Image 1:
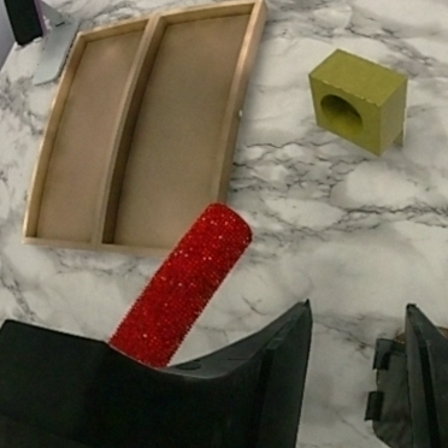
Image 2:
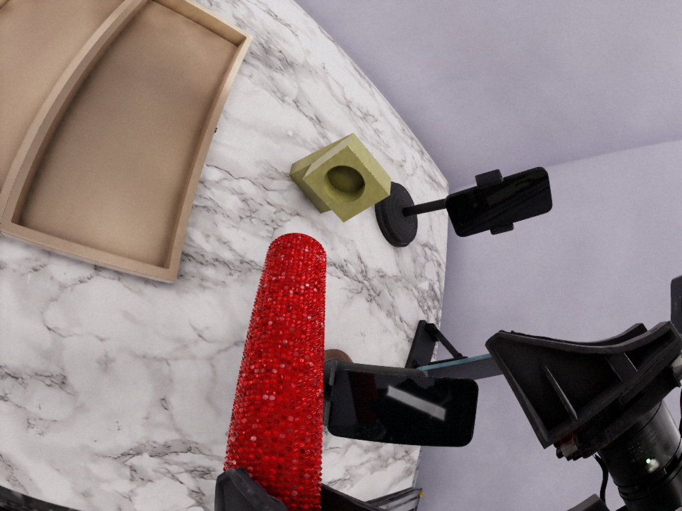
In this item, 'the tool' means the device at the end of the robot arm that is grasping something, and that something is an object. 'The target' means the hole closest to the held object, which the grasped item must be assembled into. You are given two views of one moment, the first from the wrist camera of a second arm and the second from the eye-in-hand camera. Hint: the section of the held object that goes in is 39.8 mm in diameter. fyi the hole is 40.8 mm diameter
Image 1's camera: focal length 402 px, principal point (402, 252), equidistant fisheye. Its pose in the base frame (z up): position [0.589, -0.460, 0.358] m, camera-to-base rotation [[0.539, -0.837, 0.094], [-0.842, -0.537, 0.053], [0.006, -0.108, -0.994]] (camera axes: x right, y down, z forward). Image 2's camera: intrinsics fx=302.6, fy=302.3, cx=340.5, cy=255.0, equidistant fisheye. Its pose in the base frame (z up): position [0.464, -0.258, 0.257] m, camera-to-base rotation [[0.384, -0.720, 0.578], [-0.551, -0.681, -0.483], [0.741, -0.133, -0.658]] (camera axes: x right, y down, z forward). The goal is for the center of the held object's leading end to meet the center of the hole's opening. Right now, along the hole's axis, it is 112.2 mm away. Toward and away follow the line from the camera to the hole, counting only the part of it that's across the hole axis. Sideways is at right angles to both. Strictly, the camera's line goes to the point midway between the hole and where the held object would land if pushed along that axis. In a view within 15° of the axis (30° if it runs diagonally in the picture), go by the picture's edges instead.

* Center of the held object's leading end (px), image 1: (232, 220)
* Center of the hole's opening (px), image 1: (341, 115)
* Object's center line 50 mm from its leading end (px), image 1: (188, 278)
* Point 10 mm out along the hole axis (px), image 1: (333, 123)
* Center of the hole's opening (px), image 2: (343, 184)
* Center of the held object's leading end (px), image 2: (297, 254)
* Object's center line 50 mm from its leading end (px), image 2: (288, 314)
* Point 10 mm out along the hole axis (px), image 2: (342, 189)
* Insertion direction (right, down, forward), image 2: [0.17, -0.66, 0.73]
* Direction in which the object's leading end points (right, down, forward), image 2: [-0.01, -0.66, 0.75]
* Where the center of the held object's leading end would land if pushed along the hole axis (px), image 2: (330, 177)
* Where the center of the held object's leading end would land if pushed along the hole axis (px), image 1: (327, 113)

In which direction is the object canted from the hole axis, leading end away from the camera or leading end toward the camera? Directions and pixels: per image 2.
Away

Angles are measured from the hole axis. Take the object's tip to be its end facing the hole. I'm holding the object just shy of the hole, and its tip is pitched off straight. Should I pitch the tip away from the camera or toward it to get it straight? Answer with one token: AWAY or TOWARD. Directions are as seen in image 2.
TOWARD

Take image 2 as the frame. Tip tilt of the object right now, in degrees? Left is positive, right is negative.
+10°

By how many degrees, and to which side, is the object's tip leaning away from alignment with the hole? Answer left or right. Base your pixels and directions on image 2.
10 degrees, left

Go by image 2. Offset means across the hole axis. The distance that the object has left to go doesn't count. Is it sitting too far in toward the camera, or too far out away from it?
Too far in toward the camera

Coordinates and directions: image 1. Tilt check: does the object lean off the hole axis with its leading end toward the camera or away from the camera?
Away

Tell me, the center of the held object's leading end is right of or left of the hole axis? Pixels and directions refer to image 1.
Left
